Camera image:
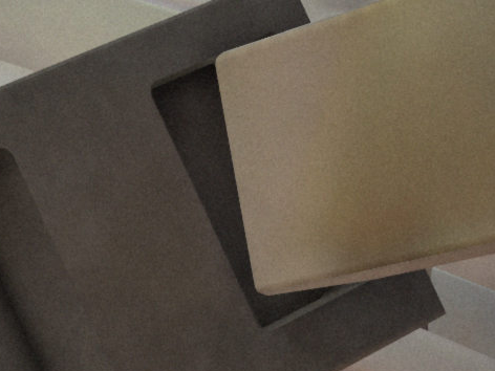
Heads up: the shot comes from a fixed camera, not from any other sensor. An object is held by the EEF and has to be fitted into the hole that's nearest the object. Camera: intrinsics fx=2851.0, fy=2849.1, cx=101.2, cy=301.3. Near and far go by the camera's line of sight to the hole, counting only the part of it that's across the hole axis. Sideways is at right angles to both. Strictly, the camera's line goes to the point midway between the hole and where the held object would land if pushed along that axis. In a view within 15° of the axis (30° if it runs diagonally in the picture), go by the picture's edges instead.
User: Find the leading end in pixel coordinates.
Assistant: [292, 169]
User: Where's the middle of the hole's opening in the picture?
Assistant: [271, 179]
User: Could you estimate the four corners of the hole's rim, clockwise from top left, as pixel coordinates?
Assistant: [146, 84], [278, 28], [390, 269], [263, 335]
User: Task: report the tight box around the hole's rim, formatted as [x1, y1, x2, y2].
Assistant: [146, 28, 390, 335]
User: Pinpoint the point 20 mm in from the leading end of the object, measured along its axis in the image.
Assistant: [363, 149]
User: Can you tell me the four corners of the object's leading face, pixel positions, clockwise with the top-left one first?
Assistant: [209, 56], [331, 45], [373, 278], [252, 297]
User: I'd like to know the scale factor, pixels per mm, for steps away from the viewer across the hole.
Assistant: 4.1
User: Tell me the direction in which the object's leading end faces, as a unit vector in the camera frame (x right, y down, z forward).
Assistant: [-0.57, 0.13, 0.81]
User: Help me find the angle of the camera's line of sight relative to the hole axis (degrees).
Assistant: 41
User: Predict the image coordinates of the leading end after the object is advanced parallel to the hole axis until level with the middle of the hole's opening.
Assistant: [274, 177]
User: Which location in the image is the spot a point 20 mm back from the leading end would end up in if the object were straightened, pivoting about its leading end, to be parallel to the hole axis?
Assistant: [360, 137]
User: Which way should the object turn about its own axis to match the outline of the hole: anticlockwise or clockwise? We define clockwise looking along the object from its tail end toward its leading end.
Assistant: anticlockwise
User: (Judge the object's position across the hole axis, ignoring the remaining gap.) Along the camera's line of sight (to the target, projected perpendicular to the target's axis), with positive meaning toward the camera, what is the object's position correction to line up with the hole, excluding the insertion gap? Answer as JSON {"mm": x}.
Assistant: {"mm": 0.8}
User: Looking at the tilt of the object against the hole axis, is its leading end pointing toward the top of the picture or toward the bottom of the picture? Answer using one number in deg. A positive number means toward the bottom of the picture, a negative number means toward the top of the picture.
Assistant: -6
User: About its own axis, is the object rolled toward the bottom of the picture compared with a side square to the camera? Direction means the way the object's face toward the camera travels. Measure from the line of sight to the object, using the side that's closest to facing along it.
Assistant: no
